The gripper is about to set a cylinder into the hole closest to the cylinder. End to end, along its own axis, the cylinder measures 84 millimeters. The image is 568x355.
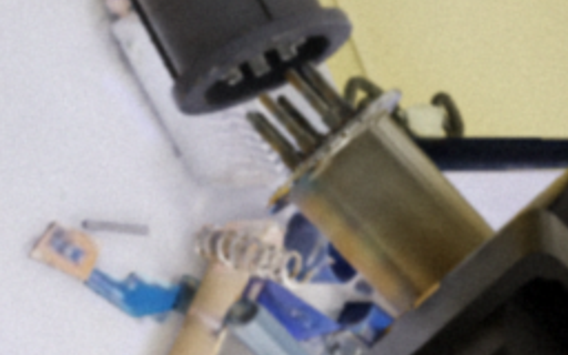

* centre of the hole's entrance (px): (267,70)
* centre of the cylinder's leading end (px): (275,89)
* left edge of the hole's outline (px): (204,100)
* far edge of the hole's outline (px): (274,83)
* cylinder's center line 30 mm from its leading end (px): (406,228)
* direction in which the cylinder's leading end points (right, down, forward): [-0.67, -0.73, -0.12]
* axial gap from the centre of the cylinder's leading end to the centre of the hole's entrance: 2.7 mm
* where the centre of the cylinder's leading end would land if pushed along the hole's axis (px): (267,74)

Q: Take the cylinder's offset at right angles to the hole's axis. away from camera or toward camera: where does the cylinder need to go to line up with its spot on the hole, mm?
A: toward camera, 2.3 mm

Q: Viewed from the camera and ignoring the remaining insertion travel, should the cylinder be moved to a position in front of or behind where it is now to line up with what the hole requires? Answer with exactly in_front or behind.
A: in_front

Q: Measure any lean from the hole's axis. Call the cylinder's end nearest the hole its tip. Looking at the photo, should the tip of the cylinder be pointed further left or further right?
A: It should be pointed further right.

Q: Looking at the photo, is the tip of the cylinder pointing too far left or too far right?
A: It's pointing too far left.
